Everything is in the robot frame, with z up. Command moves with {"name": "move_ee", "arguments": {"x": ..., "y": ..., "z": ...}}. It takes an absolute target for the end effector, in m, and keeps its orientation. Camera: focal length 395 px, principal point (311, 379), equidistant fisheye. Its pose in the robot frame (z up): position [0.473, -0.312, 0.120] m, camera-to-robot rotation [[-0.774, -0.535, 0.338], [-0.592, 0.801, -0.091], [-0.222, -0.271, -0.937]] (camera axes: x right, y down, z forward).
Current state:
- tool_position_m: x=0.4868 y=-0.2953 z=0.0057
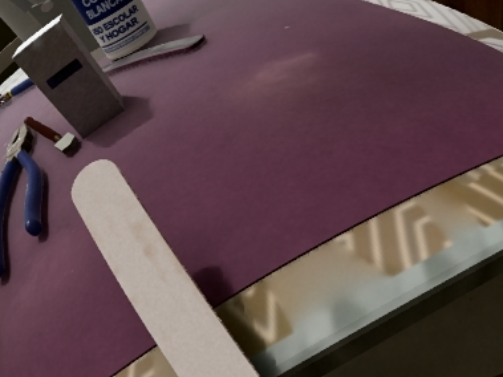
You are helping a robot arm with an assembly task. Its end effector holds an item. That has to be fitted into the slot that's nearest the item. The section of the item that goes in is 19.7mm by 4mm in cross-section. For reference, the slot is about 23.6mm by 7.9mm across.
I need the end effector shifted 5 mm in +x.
{"name": "move_ee", "arguments": {"x": 0.4918, "y": -0.2953, "z": 0.0057}}
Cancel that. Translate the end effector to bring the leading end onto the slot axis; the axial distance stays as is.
{"name": "move_ee", "arguments": {"x": 0.4934, "y": -0.2819, "z": 0.0064}}
